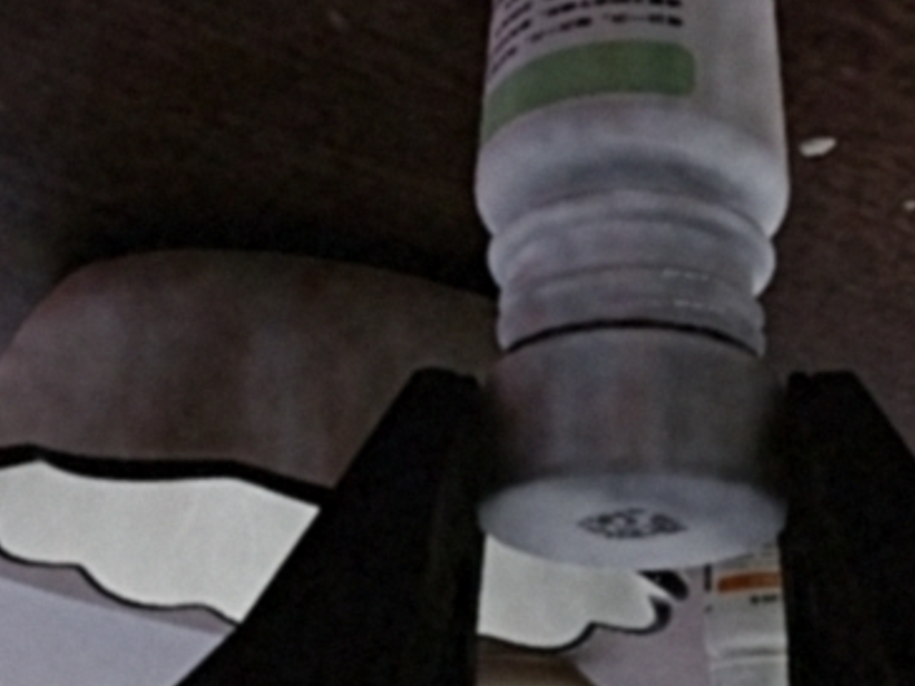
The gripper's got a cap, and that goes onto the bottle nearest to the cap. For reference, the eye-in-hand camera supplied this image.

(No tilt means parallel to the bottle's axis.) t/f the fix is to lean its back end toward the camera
false
